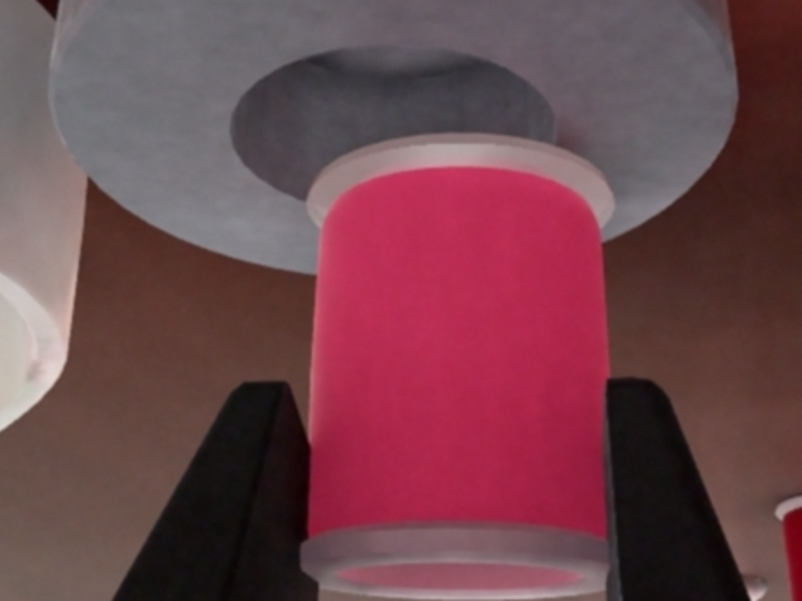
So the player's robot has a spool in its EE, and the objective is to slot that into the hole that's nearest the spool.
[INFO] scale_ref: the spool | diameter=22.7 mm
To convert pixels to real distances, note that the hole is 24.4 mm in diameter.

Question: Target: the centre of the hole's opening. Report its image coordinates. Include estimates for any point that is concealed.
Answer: [393, 139]

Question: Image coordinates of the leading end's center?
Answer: [459, 198]

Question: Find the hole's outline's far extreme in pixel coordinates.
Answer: [397, 215]

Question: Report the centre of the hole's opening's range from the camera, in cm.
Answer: 9.9 cm

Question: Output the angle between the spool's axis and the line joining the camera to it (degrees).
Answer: 67

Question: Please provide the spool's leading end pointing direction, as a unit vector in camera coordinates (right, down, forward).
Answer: [0.02, -0.93, 0.37]

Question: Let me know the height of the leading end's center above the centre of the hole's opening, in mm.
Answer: 4.3

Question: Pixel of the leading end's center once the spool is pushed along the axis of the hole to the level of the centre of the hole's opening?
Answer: [459, 149]

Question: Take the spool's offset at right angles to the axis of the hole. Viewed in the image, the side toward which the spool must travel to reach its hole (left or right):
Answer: Left

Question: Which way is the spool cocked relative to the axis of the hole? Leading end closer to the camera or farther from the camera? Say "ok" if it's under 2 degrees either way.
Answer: closer

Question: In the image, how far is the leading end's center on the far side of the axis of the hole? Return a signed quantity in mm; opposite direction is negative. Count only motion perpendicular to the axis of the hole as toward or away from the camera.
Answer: +1.5

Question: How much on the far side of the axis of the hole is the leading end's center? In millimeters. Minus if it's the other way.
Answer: +1.5

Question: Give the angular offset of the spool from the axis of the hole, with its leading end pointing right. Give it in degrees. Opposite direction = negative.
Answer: +1

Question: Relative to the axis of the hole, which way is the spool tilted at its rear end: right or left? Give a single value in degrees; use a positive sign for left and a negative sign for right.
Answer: +1
